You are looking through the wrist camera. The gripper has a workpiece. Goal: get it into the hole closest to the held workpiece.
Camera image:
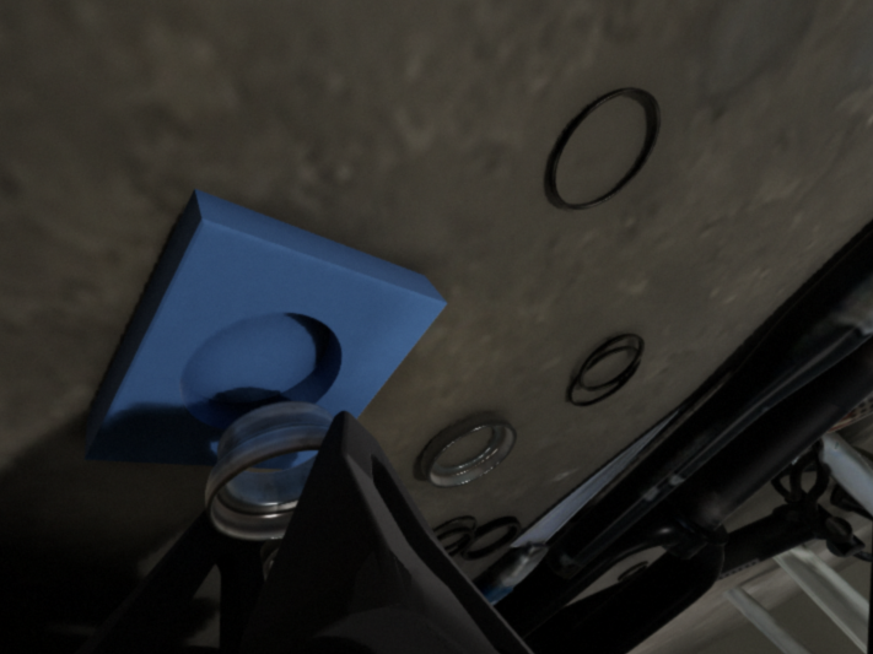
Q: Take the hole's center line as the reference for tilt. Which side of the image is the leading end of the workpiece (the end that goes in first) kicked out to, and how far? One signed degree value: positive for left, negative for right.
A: -3.8°
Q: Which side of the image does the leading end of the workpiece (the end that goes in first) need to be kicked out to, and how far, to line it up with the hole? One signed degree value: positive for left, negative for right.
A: 3.8°
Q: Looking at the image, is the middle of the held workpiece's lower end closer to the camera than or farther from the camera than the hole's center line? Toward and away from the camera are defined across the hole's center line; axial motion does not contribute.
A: farther
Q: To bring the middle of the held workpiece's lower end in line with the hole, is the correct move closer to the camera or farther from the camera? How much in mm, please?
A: closer, 17.6 mm
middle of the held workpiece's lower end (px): [278, 440]
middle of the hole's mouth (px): [265, 376]
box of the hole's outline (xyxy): [179, 312, 341, 430]
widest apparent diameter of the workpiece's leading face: 122 px
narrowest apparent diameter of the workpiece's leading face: 70 px
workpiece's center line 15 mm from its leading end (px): [288, 488]
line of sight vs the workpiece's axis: 55.7 deg
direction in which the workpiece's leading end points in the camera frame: [-0.26, -0.59, 0.76]
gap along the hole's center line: 8.7 mm
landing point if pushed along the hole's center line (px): [271, 415]
